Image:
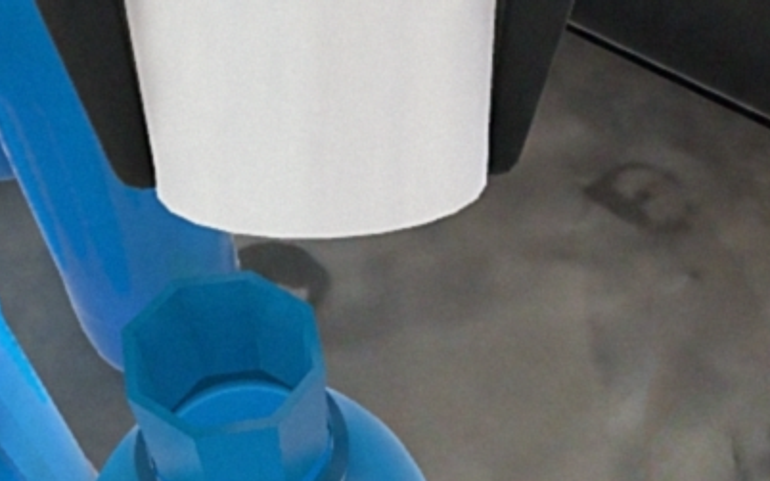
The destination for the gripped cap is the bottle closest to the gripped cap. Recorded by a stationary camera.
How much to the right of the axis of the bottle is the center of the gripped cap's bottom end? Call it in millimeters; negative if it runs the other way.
13
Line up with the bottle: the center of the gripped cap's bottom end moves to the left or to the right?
Left
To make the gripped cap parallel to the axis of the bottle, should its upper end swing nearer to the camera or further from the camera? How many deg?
Nearer, 26.2°
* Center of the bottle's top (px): (223, 349)
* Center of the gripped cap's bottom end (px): (323, 176)
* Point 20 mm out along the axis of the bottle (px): (198, 234)
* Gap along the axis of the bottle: 27 mm
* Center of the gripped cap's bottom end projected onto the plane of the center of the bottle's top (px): (326, 344)
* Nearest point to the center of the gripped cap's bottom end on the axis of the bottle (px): (187, 179)
